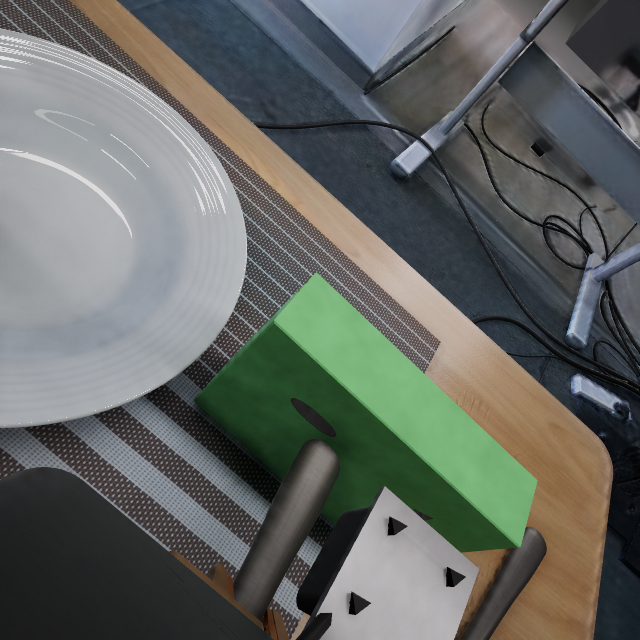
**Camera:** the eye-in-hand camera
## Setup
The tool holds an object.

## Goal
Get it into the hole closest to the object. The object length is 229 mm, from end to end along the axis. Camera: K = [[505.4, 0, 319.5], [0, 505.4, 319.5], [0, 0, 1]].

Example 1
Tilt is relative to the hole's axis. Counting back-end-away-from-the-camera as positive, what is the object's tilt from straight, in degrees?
-10 degrees
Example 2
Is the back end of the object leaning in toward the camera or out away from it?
toward
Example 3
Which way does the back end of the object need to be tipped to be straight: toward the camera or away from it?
The back end needs to be tipped away from the camera.
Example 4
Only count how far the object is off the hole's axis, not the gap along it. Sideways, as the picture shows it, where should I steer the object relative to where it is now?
Further left
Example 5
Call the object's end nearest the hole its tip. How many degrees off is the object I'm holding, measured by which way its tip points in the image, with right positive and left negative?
-2°
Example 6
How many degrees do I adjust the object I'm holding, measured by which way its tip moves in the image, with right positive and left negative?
2°
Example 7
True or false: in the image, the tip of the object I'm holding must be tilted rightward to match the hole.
True
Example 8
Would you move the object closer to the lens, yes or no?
Yes
